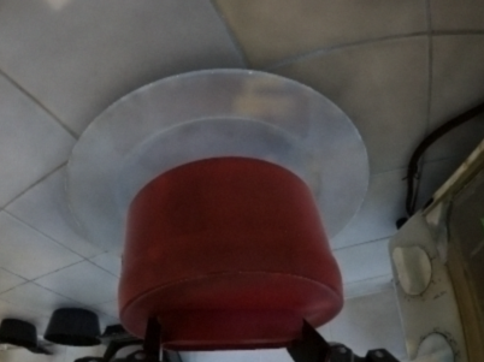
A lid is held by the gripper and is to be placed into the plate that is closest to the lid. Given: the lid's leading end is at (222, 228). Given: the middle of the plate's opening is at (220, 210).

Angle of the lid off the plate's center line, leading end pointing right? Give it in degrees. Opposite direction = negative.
-1
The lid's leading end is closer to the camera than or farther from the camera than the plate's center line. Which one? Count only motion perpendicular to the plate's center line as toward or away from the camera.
Closer
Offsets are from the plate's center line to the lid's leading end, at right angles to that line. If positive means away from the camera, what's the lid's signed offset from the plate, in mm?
-12.0 mm
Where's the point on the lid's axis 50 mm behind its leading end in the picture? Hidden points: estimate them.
(229, 304)
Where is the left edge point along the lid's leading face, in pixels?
(130, 238)
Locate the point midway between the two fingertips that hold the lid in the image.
(225, 327)
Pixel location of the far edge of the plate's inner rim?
(226, 273)
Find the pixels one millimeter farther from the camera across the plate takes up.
0.9
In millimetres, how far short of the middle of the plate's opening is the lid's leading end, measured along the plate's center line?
23.5 mm
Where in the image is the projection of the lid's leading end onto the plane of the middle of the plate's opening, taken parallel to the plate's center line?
(219, 199)
